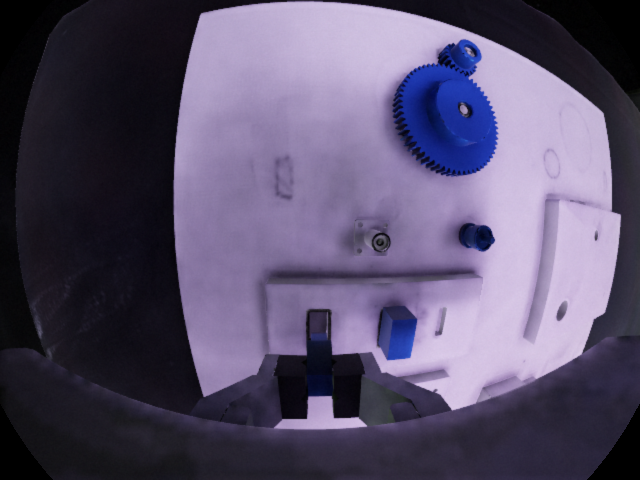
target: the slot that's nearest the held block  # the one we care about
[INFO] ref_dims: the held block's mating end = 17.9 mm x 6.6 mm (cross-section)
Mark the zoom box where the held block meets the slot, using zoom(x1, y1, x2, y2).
zoom(260, 300, 410, 450)
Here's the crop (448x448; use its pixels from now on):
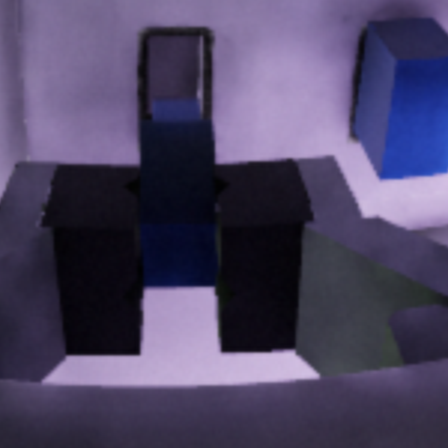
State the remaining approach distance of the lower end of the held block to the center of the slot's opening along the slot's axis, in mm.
16 mm
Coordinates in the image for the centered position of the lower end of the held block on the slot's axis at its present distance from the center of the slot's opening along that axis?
x=179, y=147
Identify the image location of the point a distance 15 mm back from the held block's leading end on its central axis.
x=180, y=207
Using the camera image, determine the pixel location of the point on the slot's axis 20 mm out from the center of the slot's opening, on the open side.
x=180, y=161
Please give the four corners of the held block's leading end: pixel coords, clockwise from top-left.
x=152, y=96, x=199, y=94, x=202, y=200, x=158, y=201
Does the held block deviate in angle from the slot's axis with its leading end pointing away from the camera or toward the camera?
away
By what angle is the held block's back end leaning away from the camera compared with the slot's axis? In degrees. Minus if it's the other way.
-4
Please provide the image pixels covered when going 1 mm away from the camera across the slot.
5.3
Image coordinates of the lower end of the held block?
x=178, y=150
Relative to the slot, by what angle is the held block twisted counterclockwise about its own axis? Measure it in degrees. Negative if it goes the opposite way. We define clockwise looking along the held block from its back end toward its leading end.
3
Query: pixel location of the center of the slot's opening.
x=175, y=93
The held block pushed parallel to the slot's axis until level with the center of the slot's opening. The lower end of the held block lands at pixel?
x=174, y=95
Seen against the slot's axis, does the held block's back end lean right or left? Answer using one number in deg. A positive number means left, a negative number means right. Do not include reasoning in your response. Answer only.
1
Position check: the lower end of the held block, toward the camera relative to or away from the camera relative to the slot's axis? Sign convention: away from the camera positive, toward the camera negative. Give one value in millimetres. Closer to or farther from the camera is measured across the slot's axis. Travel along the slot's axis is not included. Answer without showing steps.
0
